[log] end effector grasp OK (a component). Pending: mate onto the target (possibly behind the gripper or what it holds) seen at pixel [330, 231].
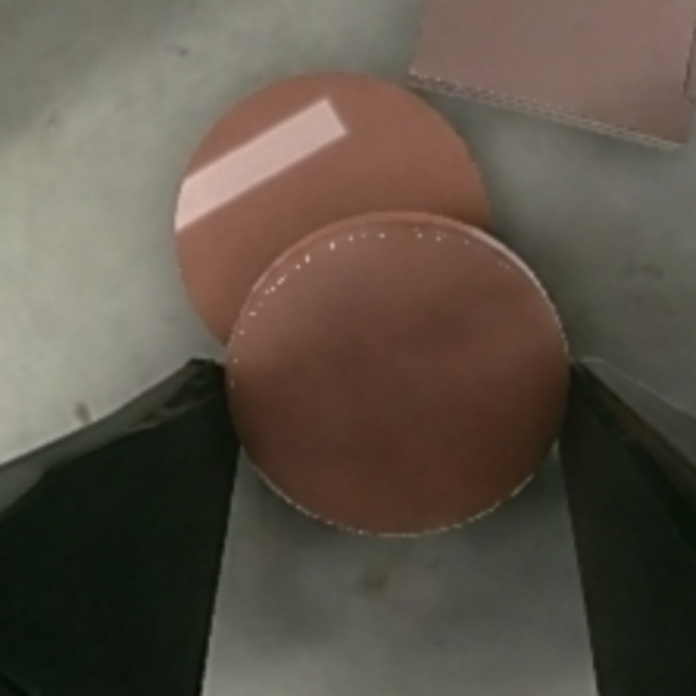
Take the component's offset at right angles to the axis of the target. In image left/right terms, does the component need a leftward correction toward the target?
Yes

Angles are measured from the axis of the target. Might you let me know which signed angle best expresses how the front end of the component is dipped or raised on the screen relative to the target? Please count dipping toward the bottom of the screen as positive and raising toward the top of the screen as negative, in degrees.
-13.1°

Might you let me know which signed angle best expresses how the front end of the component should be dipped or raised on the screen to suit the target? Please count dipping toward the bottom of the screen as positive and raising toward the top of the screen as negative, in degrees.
+13.1°

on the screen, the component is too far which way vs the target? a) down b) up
a

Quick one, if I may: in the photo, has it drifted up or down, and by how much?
Down, 24.2 mm
